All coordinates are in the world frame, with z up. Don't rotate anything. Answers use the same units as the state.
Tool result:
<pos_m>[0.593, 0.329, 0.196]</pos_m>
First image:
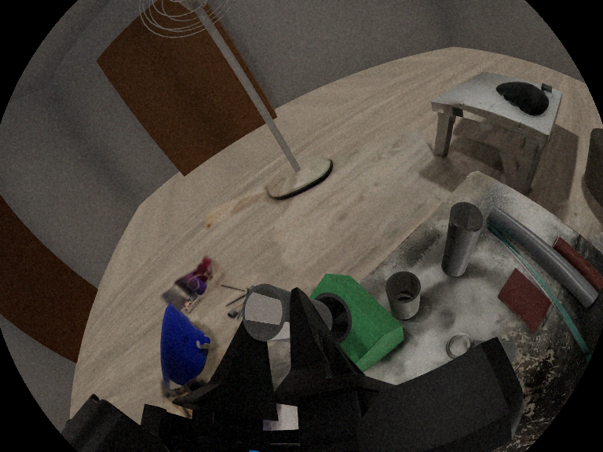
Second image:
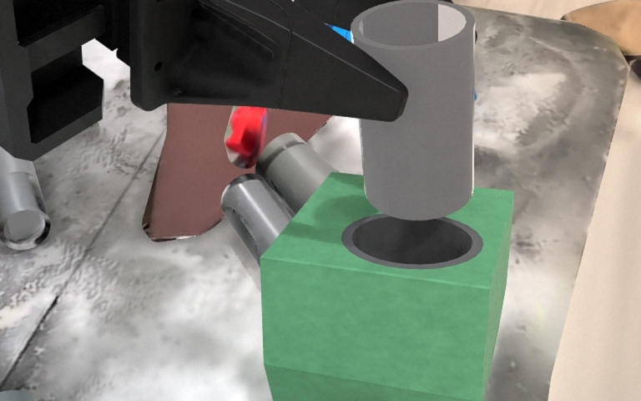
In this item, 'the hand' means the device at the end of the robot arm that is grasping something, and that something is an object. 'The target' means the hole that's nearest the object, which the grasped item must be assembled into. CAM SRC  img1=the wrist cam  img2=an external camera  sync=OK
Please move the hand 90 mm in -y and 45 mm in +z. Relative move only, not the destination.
[0.000, -0.090, 0.045]
